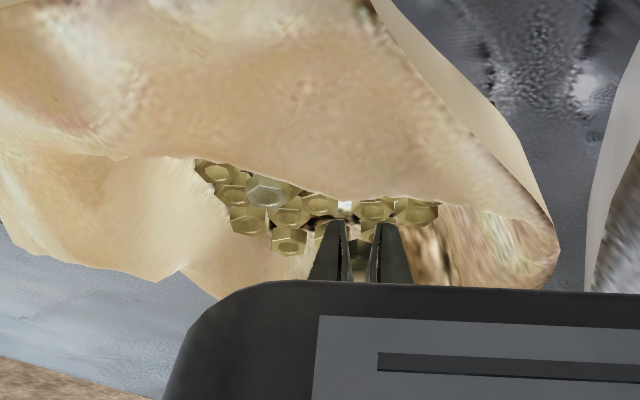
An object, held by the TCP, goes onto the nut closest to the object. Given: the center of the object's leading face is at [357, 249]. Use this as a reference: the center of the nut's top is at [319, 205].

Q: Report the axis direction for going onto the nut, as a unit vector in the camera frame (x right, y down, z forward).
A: [0.05, -0.83, 0.56]
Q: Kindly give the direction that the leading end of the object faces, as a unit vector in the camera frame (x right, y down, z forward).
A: [0.05, -0.83, 0.55]
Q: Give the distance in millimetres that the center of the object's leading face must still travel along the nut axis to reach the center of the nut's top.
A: 9 mm
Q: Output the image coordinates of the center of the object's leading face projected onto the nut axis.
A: [317, 241]
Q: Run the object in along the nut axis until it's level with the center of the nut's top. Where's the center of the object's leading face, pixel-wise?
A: [358, 214]
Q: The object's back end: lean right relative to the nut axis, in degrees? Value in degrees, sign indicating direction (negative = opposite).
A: 0
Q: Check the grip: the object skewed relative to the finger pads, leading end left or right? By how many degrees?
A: 0°
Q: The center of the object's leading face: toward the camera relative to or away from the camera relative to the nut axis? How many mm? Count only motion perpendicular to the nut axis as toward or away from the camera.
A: away, 3 mm
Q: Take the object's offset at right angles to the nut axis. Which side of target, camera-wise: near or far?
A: Far.
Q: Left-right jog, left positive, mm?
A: 8 mm
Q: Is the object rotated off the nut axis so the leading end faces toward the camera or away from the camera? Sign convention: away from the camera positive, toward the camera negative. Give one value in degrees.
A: 0
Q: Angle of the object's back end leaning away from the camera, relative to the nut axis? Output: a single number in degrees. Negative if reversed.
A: 0
